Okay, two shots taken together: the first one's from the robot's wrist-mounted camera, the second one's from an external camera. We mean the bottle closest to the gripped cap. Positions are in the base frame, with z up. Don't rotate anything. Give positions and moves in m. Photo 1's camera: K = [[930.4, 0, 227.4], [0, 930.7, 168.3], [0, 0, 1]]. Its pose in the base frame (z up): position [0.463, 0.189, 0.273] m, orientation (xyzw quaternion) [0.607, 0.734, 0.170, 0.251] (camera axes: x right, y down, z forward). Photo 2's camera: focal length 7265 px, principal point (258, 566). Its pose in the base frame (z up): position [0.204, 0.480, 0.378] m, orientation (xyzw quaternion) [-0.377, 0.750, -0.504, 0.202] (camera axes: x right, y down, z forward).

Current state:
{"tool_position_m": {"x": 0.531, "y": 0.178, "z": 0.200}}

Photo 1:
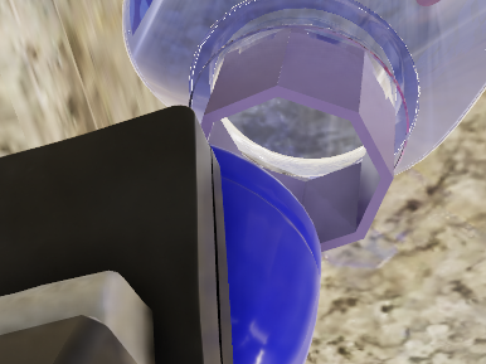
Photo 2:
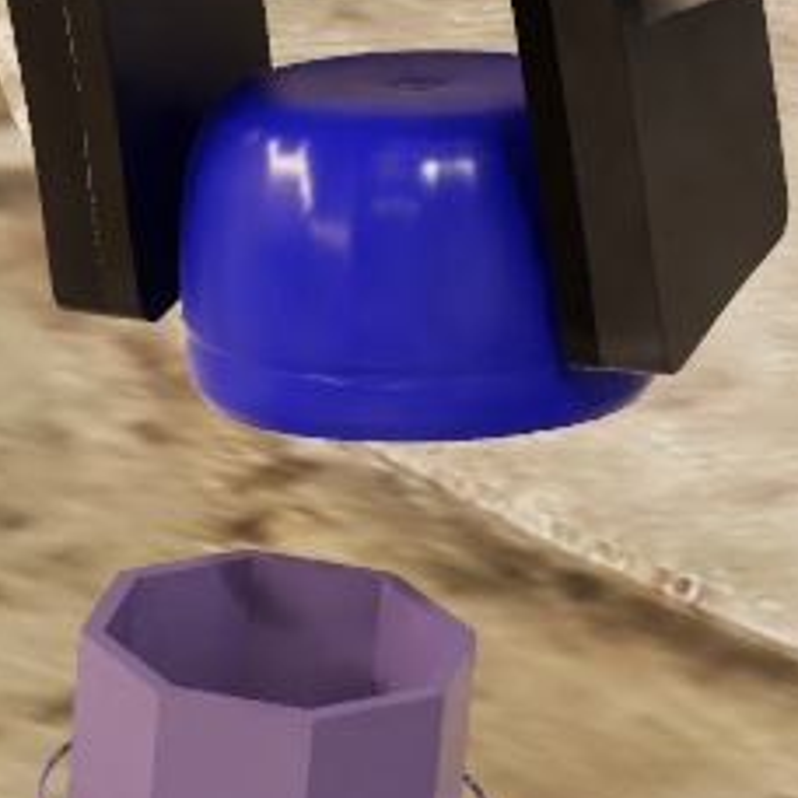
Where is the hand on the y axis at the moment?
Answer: 0.178

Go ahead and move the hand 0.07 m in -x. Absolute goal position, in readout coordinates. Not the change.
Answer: {"x": 0.461, "y": 0.178, "z": 0.200}

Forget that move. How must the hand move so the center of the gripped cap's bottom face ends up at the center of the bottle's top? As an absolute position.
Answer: {"x": 0.532, "y": 0.188, "z": 0.184}
